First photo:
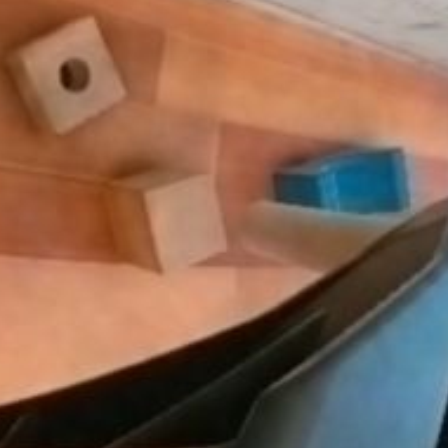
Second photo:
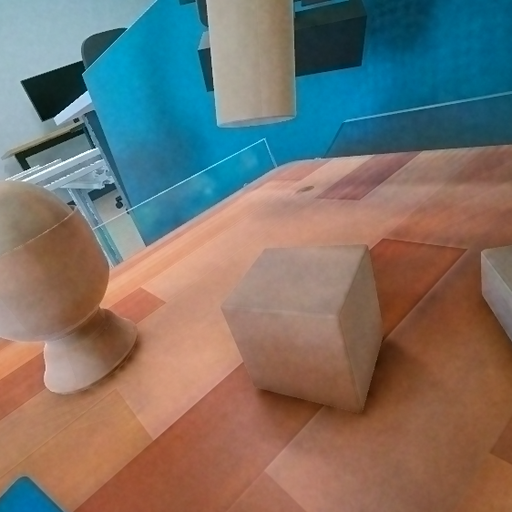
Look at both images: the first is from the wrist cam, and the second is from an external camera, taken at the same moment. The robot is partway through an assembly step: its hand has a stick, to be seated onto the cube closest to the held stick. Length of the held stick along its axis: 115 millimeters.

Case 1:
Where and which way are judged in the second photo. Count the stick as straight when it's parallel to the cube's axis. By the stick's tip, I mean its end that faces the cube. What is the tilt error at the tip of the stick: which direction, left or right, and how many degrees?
Left, 14°
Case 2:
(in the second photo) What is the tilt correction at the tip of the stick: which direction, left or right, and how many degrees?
Right, 14°
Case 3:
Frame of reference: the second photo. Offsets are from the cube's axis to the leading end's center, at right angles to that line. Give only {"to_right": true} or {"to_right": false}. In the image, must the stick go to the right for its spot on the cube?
{"to_right": false}
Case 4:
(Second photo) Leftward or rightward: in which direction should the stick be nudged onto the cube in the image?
Leftward
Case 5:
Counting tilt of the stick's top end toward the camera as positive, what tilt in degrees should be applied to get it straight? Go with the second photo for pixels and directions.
12°
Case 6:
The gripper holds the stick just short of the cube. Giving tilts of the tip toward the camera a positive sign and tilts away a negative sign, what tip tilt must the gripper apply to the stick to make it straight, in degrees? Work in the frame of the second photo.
-12°
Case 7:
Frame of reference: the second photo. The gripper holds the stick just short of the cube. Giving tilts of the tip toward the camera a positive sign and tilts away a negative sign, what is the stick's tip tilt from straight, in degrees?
+12°
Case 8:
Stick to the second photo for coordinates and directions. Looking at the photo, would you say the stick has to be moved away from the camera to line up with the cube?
Yes
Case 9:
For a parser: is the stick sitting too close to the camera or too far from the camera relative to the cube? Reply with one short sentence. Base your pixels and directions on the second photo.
It is too close to the camera.
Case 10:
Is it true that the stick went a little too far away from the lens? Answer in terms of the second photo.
No
